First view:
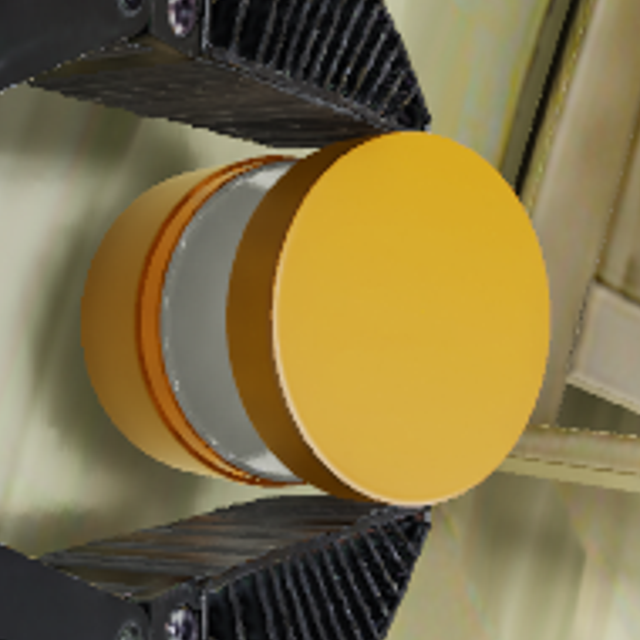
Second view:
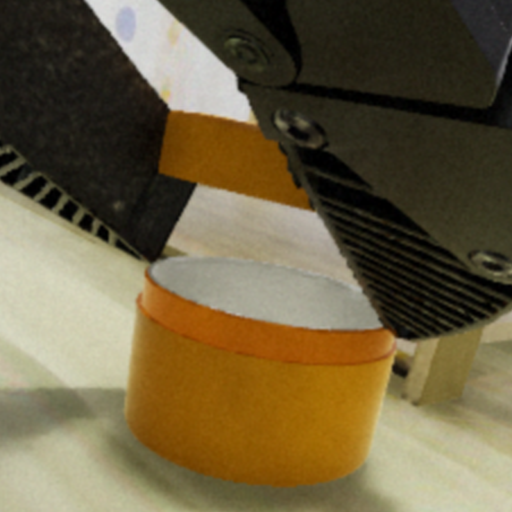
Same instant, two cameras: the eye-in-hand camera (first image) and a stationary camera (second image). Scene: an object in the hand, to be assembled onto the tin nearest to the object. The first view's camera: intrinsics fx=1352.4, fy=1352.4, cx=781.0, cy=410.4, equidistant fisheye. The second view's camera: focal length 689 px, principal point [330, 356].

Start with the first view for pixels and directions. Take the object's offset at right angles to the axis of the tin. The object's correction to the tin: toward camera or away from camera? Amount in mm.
Toward camera, 2 mm.
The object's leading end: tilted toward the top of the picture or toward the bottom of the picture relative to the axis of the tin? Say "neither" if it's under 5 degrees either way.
neither
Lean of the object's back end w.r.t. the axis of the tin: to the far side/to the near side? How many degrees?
6 degrees to the far side
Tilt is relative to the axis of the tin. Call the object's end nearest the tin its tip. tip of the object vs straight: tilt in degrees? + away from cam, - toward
-6°
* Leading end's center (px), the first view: [374, 319]
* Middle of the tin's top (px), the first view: [303, 321]
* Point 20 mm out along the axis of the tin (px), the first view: [376, 321]
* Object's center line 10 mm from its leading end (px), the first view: [420, 318]
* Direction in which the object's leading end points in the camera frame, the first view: [-0.84, -0.03, 0.55]
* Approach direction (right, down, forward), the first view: [-0.78, -0.05, 0.63]
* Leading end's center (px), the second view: [295, 204]
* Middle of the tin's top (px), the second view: [275, 288]
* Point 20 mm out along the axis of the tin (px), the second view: [294, 186]
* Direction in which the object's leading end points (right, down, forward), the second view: [-0.23, 0.95, 0.21]
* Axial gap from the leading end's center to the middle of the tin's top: 1.7 cm
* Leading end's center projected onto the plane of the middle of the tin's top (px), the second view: [279, 287]
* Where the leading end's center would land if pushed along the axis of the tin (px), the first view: [315, 319]
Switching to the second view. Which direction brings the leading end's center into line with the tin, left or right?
Left
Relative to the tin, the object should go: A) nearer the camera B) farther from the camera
A
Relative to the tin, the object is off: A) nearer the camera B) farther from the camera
B
